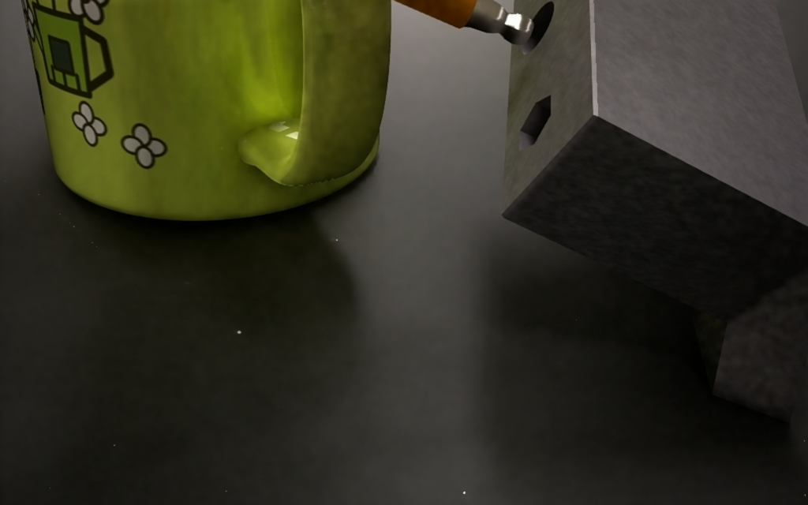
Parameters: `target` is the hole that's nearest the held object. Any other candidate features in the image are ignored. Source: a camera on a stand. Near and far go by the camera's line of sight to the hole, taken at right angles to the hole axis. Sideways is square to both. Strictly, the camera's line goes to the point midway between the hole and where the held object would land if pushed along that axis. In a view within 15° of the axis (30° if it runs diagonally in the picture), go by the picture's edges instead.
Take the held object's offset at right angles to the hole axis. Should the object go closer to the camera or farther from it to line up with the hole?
Farther
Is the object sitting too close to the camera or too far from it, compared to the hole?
Too close
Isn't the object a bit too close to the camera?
Yes
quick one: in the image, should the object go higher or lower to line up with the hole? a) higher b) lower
a
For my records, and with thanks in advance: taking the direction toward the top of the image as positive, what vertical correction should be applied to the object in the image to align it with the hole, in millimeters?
+2 mm
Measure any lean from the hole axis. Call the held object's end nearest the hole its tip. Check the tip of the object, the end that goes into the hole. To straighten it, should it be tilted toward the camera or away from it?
Away from it
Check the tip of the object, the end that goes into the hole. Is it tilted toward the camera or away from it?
Toward the camera
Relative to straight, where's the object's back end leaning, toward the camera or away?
It's leaning away from the camera.
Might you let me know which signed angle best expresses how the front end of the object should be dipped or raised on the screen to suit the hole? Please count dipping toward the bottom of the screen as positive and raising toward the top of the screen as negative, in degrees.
+5°
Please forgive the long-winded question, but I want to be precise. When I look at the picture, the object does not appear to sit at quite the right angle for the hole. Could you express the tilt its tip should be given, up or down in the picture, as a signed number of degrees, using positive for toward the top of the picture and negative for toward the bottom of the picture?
-5°
